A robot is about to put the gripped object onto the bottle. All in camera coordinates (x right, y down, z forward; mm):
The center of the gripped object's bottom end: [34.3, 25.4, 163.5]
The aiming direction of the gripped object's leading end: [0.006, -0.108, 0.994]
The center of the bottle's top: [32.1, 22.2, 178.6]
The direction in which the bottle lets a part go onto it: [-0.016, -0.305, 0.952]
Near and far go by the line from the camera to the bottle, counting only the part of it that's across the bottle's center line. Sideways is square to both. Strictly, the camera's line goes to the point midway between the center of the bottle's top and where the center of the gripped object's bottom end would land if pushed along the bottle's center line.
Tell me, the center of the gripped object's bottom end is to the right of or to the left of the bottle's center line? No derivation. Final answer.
right
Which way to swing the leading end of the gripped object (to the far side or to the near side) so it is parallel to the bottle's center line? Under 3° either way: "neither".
near side
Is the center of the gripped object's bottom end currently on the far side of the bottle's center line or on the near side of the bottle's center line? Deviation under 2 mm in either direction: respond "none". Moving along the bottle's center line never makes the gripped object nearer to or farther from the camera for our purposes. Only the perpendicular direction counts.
none
